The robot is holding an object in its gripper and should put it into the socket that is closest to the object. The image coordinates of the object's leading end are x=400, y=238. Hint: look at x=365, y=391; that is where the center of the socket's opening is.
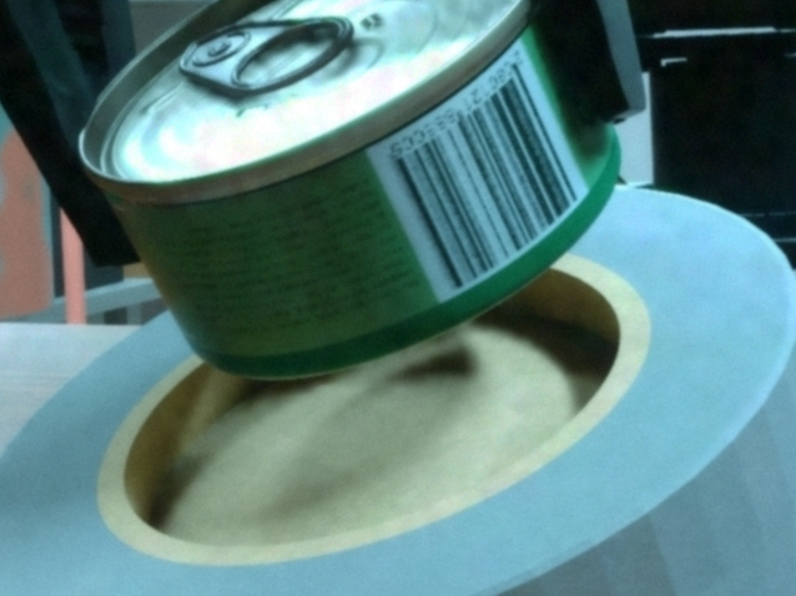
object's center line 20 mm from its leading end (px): x=346, y=130
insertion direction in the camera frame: [0.35, 0.88, 0.31]
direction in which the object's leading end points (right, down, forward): [0.44, 0.83, 0.34]
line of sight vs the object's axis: 65°
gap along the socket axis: 1.47 cm
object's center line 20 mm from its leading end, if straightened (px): x=357, y=123
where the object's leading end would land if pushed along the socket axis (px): x=430, y=321
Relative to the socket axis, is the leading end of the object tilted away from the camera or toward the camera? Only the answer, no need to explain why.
away
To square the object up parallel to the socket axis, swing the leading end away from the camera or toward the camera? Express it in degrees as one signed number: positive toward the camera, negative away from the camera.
3
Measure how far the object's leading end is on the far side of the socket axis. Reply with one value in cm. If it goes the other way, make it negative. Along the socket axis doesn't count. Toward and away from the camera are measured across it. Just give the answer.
1.54
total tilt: 6°
